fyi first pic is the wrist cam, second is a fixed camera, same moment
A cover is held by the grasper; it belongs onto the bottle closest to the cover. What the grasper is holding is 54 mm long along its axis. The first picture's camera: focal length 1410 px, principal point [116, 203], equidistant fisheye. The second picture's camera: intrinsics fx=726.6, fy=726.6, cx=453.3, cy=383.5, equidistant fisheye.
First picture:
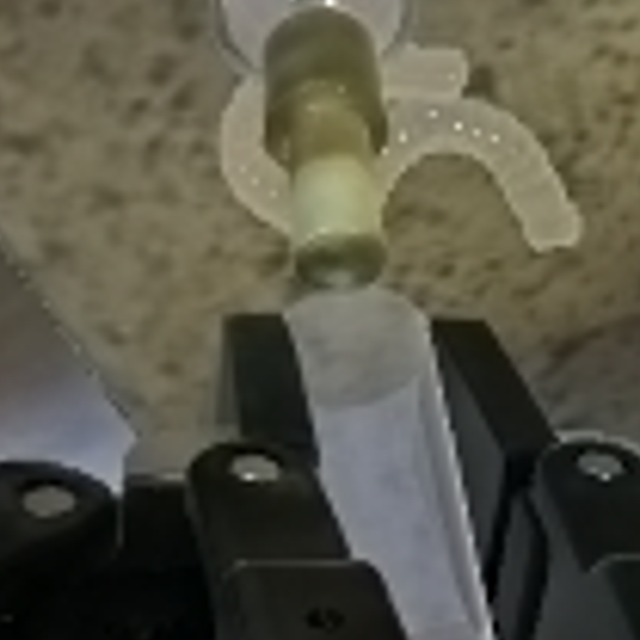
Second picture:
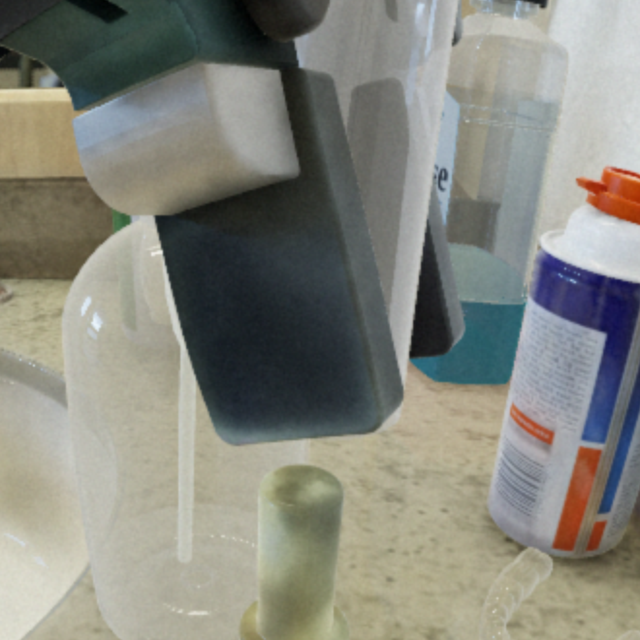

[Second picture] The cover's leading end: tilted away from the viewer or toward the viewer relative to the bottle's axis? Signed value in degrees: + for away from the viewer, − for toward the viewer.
-4
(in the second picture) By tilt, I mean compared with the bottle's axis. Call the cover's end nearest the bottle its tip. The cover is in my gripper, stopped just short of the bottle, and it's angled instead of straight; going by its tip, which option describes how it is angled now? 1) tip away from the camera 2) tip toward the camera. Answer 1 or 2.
2
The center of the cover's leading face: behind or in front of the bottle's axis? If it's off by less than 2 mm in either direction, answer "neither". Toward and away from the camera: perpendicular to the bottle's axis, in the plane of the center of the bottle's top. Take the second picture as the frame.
neither
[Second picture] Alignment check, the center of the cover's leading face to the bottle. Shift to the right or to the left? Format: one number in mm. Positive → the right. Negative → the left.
-1.8
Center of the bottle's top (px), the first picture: [340, 265]
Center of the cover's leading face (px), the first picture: [346, 350]
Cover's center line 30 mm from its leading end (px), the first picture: [377, 542]
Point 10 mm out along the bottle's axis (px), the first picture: [344, 319]
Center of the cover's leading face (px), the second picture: [320, 401]
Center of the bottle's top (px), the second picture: [302, 484]
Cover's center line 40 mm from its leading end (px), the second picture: [351, 80]
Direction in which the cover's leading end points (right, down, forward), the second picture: [-0.14, 0.92, 0.37]
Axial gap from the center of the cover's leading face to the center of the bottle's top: 13.3 mm
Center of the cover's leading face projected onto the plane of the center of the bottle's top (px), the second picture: [315, 487]
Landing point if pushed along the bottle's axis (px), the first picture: [339, 276]
